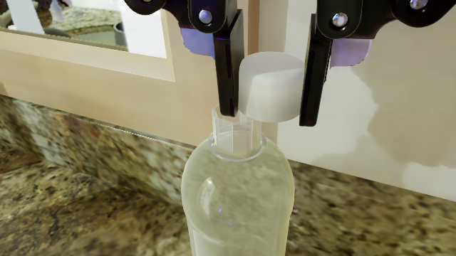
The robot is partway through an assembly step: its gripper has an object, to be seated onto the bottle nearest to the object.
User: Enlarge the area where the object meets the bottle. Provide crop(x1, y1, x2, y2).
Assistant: crop(160, 0, 380, 220)
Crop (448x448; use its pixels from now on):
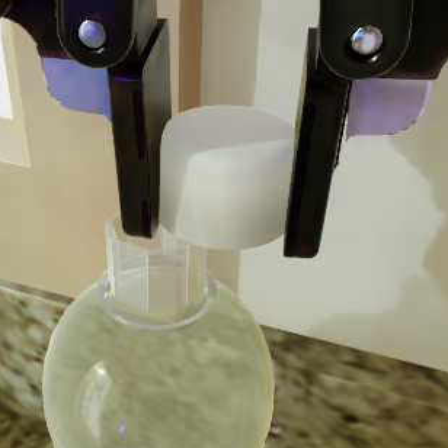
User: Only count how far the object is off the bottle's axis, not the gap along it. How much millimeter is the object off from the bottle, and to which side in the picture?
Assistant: 14.3 mm to the right
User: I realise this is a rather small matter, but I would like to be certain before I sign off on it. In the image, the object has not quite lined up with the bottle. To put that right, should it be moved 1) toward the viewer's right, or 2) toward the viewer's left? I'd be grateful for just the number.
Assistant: 2
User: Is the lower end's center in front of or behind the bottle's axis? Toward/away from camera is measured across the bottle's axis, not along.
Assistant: In front
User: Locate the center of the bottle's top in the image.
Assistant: [155, 224]
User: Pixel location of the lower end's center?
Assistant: [223, 213]
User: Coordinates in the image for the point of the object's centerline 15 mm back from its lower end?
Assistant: [228, 148]
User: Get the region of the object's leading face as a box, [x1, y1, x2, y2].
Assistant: [156, 182, 290, 250]
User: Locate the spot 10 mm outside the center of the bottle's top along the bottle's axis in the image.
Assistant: [155, 184]
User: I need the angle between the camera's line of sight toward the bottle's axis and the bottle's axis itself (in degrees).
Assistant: 58°
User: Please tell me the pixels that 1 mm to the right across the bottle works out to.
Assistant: 4.6
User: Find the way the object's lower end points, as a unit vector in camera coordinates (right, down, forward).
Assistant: [0.01, 0.82, 0.57]
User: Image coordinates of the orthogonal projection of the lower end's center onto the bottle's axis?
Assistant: [155, 207]
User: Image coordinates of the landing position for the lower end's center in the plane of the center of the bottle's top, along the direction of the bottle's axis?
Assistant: [222, 231]
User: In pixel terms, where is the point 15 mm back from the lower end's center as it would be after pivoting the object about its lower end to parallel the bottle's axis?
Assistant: [227, 148]
